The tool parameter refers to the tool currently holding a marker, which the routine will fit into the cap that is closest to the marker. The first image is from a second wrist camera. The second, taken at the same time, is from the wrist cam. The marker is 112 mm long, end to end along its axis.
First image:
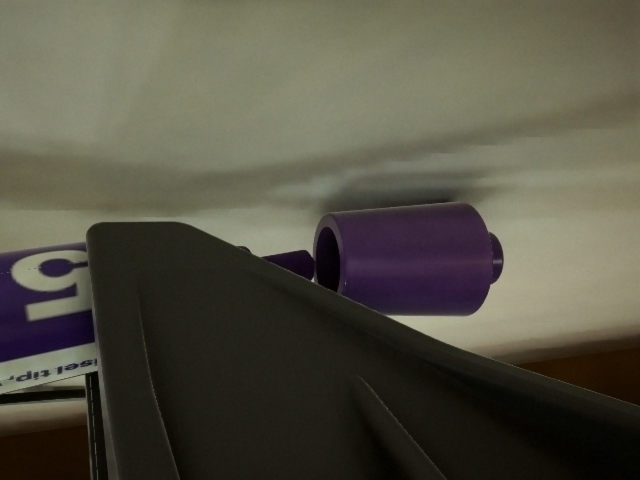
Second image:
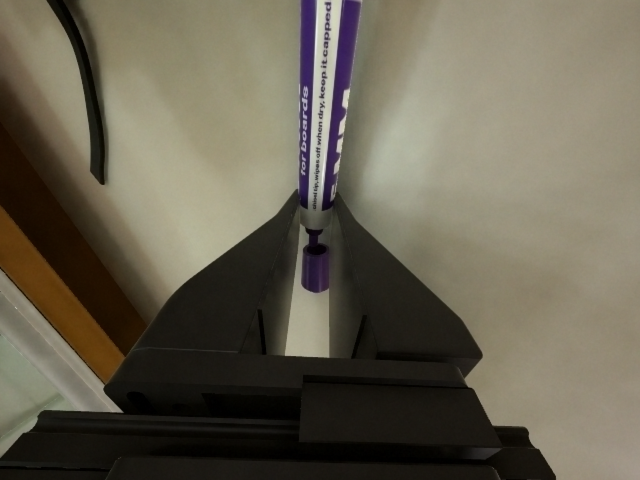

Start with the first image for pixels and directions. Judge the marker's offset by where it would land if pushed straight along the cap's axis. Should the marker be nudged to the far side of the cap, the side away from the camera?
No

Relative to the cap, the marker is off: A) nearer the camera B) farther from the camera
B

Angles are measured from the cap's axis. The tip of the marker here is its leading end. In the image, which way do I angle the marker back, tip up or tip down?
Tip down

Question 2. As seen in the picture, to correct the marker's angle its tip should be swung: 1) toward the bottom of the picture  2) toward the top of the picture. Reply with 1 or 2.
1

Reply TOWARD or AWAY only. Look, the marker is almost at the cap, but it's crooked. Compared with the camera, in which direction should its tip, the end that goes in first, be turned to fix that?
TOWARD

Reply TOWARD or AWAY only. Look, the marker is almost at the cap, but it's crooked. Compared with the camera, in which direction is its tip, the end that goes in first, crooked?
AWAY

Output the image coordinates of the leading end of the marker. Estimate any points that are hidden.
(316, 263)

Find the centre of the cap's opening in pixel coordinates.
(327, 263)

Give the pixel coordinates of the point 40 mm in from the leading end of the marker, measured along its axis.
(37, 315)

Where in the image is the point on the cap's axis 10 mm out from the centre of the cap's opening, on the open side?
(262, 266)

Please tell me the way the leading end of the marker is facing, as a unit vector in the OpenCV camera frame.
[0.84, -0.14, 0.52]

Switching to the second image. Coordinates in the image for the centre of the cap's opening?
(316, 249)

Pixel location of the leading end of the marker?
(312, 246)

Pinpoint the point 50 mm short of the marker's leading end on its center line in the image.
(319, 159)

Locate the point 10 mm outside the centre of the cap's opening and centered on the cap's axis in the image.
(316, 233)

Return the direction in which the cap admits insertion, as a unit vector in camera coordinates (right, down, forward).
[-0.01, 0.87, 0.50]

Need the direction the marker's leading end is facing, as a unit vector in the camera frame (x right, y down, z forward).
[-0.07, 0.72, 0.69]

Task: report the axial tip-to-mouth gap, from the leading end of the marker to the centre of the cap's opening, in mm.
1 mm

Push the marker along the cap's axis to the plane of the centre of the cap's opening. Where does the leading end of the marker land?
(312, 247)

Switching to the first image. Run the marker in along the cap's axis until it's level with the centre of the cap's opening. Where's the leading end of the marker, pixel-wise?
(320, 263)

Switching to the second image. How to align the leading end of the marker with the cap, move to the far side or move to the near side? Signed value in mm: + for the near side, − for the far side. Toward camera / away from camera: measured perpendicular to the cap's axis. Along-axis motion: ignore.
+2

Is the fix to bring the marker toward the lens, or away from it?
Toward the lens, 2 mm.
